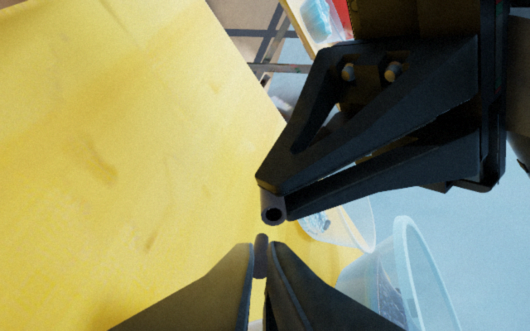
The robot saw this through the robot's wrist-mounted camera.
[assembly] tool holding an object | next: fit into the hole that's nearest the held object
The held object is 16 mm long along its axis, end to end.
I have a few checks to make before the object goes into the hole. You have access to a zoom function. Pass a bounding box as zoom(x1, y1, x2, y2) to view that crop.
zoom(190, 190, 300, 300)
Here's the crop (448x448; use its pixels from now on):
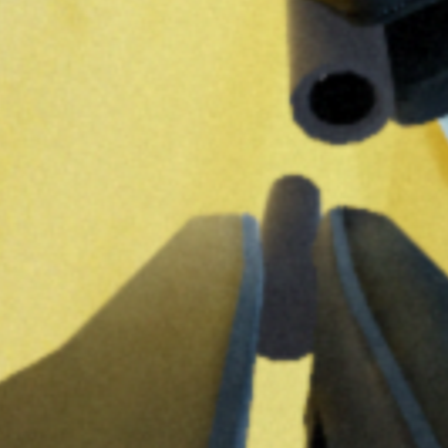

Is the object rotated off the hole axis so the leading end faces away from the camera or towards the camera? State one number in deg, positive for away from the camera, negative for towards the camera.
8.6

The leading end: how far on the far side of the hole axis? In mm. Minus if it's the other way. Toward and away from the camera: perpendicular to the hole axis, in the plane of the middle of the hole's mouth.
8.3

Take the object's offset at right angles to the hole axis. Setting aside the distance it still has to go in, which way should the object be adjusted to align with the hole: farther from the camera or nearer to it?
Nearer

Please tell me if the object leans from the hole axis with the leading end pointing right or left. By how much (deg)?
3.6 degrees right

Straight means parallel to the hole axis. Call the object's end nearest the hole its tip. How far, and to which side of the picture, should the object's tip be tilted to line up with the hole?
3.6° to the left
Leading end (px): [294, 198]
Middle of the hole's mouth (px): [342, 104]
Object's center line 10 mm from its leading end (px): [286, 272]
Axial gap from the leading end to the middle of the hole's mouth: 1.4 mm
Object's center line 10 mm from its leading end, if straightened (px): [296, 288]
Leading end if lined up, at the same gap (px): [343, 115]
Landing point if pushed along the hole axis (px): [294, 186]
